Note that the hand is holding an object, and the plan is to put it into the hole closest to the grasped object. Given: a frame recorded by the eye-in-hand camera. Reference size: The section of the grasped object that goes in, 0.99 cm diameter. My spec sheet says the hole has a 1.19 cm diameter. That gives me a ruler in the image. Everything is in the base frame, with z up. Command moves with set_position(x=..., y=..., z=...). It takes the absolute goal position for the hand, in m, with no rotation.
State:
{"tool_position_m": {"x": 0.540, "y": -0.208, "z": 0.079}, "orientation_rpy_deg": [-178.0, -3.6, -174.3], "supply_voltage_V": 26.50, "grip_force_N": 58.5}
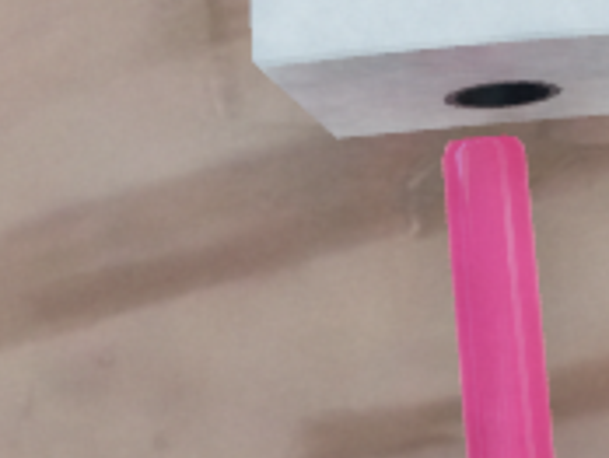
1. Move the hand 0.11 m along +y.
set_position(x=0.540, y=-0.098, z=0.079)
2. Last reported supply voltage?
26.50 V
